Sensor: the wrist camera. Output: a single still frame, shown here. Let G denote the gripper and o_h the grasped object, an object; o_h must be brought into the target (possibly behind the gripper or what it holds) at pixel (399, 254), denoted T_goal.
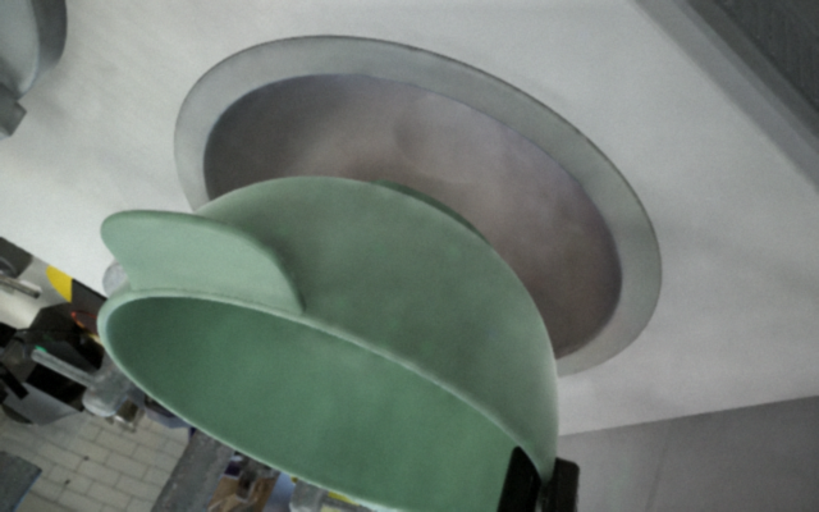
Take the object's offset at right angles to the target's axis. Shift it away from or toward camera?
Away
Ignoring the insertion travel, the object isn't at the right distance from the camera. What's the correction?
Move it farther from the camera.
